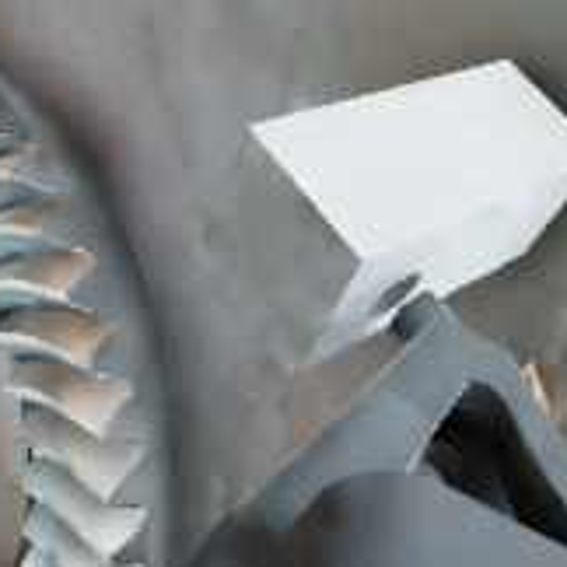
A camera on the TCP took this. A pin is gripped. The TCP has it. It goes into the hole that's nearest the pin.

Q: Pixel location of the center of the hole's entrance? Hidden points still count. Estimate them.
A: (395, 295)

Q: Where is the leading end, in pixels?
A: (408, 308)

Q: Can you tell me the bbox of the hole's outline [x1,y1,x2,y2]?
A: [367, 272, 422, 318]

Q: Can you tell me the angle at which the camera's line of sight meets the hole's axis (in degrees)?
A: 75°

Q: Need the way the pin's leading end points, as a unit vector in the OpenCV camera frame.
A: [-0.64, -0.71, 0.30]

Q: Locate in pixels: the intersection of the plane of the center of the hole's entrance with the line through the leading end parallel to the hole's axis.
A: (386, 282)

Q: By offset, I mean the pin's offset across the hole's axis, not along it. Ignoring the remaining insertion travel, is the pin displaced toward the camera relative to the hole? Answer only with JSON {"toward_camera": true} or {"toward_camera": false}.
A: {"toward_camera": true}

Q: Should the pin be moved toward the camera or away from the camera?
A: away from the camera
